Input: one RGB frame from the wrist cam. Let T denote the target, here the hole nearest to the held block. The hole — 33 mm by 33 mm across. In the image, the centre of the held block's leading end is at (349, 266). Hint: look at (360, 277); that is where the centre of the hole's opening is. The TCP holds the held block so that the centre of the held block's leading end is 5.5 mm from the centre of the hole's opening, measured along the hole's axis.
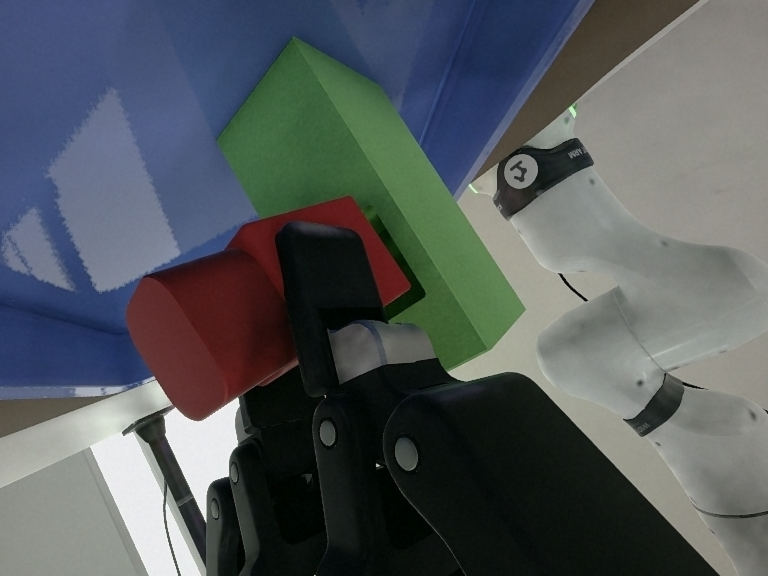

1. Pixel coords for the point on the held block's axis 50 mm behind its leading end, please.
(203, 338)
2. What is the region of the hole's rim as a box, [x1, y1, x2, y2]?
[303, 202, 427, 344]
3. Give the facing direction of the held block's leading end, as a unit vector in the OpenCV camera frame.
[0.55, -0.34, 0.76]
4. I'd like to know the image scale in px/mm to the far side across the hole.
2.6
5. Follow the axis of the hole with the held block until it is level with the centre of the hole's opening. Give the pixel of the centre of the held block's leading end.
(359, 264)
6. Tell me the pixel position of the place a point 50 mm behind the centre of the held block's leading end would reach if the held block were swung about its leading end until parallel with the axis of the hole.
(209, 294)
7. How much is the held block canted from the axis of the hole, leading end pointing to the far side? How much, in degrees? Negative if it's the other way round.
-8
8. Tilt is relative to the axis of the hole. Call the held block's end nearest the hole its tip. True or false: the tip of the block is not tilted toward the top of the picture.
False
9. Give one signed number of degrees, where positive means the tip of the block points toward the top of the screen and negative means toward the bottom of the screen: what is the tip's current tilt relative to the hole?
10
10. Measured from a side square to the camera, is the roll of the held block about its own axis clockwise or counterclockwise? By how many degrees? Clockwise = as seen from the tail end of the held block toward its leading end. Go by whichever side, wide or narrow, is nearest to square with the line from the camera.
counterclockwise, 10°
